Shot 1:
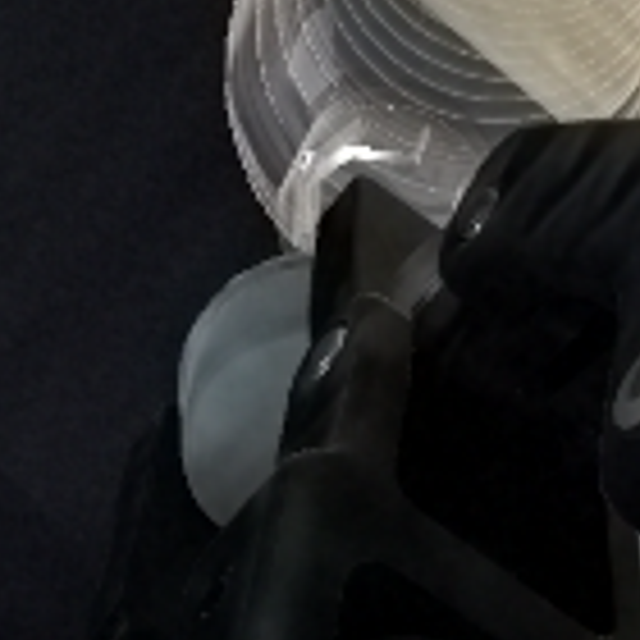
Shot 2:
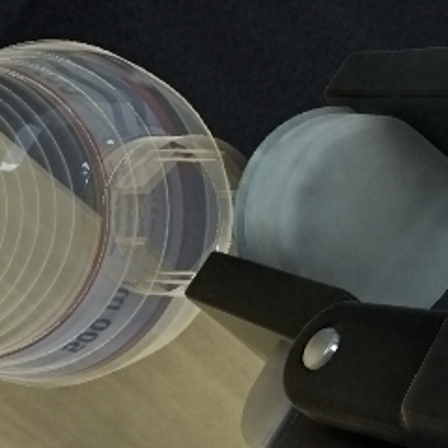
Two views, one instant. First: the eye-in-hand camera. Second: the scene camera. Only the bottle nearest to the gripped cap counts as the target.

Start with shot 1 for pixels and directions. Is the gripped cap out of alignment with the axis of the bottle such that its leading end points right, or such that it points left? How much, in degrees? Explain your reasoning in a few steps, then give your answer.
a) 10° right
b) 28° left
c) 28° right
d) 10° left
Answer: Leading end at (321, 383)
10 mm back along its center line: (320, 437)
If it were straight, that would be at (298, 440)
The difference has a component of 18.8 px right
At about 10.4 px/mm, that's 18.8 / 10.4 = 1.8 mm
Its rear end leans asin(1.8 / 10) = 10° that way, so its leading end points left
Final answer: d
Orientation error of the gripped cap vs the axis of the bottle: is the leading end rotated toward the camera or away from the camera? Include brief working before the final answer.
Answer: Leading end at (321, 383)
10 mm back along its center line: (320, 437)
If it were straight, that would be at (298, 440)
The difference has a component of 10.5 px toward the camera
At about 8.9 px/mm, that's 10.5 / 8.9 = 1.2 mm
Its rear end leans asin(1.2 / 10) = 7° that way, so its leading end points away from the camera
Final answer: Away
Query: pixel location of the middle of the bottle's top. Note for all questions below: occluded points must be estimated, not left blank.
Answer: (377, 229)
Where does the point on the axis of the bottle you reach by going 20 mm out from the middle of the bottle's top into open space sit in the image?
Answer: (342, 314)
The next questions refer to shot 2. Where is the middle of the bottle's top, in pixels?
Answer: (200, 216)
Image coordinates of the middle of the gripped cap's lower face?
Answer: (334, 217)
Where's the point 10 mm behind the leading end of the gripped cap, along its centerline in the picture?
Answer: (371, 223)
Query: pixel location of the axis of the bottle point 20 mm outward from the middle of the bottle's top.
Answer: (278, 218)
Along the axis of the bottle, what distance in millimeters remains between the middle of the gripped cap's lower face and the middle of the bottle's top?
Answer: 33.2 mm
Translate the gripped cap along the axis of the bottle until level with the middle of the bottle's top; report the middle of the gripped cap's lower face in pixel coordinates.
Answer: (197, 214)
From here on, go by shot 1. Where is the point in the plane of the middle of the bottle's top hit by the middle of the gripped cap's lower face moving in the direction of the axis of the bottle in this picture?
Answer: (381, 232)
